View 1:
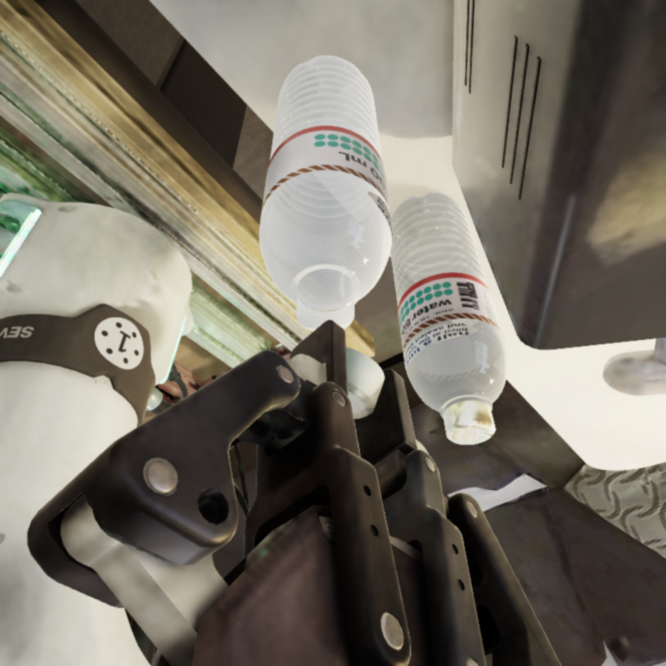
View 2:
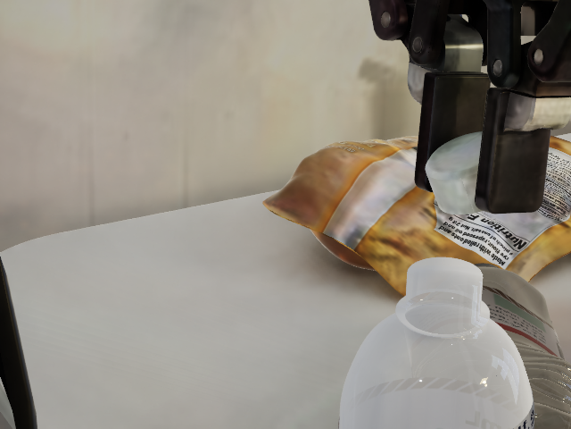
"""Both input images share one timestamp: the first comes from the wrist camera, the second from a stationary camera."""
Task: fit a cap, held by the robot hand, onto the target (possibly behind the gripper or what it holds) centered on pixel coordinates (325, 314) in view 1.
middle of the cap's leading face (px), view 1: [348, 368]
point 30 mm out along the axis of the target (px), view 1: [325, 374]
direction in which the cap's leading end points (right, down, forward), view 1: [0.35, -0.77, 0.53]
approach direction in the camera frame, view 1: [-0.01, -0.76, 0.64]
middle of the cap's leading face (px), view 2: [479, 190]
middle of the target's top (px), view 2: [445, 274]
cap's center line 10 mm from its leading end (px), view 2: [469, 163]
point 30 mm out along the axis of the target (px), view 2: [450, 189]
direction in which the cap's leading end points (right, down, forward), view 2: [0.34, 0.84, 0.43]
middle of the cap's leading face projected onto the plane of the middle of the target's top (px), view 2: [473, 273]
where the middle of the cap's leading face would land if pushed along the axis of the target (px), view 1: [346, 309]
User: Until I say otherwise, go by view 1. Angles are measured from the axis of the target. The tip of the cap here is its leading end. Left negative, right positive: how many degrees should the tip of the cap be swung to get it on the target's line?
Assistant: -21°
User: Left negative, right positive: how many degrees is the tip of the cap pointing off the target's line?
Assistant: 21°
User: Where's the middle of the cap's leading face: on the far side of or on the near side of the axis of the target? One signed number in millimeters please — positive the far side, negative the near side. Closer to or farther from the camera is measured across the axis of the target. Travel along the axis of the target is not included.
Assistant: -3
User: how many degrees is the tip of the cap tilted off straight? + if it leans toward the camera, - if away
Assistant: +5°
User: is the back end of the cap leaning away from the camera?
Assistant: yes
